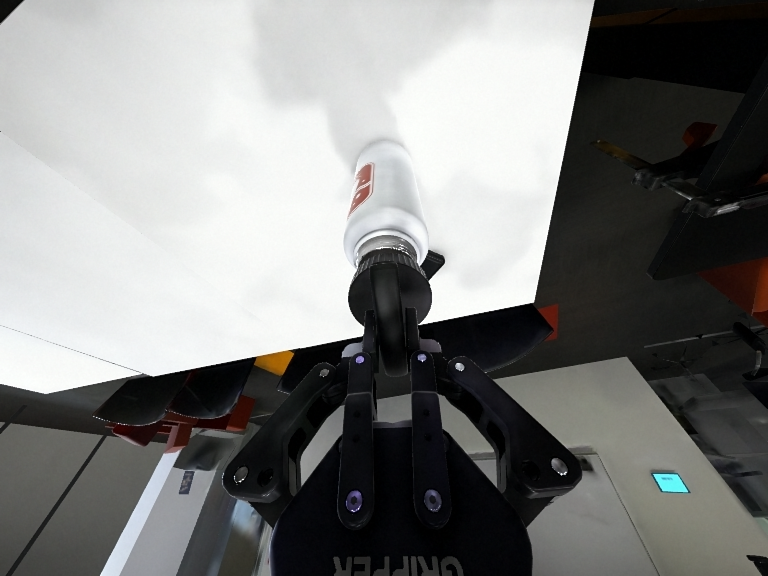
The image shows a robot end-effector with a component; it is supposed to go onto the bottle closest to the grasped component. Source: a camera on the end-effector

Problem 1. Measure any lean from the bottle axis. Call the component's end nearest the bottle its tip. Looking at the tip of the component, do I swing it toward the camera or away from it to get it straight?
Toward
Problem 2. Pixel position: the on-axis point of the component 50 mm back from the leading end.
(390, 322)
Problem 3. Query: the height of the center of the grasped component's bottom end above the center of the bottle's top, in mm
21.1 mm
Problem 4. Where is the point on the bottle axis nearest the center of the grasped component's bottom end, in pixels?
(386, 287)
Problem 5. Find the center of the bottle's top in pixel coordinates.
(386, 271)
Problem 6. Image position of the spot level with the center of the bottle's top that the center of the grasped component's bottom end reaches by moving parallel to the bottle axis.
(389, 271)
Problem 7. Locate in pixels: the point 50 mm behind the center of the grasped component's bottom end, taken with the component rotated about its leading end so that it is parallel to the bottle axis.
(391, 338)
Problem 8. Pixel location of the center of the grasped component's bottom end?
(389, 288)
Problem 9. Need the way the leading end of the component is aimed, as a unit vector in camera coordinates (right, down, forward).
[0.00, -0.48, 0.88]
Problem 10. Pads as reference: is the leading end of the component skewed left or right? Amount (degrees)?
Left, 1°
